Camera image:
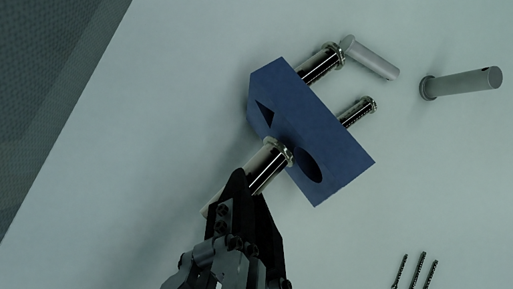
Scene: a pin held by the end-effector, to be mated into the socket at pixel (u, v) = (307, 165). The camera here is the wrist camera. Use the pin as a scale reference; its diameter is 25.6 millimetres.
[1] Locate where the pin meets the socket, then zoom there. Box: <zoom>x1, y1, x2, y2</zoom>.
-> <zoom>190, 90, 320, 220</zoom>
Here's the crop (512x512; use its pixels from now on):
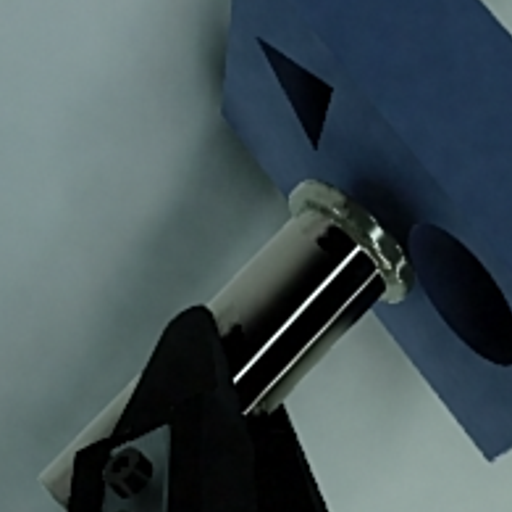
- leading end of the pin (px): (359, 233)
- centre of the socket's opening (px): (462, 294)
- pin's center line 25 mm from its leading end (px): (257, 339)
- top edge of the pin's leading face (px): (304, 180)
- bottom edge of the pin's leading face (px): (414, 286)
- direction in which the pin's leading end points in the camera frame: [0.68, -0.68, 0.26]
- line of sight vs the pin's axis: 72 deg
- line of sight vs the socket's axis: 68 deg
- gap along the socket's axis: 5.6 mm
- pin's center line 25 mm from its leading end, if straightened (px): (238, 313)
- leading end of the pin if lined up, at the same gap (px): (435, 313)

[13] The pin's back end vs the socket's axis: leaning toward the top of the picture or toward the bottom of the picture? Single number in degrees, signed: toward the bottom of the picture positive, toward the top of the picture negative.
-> 12

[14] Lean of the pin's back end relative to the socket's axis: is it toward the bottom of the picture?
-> yes

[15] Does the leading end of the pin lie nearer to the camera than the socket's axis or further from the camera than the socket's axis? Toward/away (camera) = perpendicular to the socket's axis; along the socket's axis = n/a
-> further

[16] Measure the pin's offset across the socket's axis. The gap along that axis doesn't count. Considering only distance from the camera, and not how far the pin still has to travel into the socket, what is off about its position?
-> It is too far from the camera
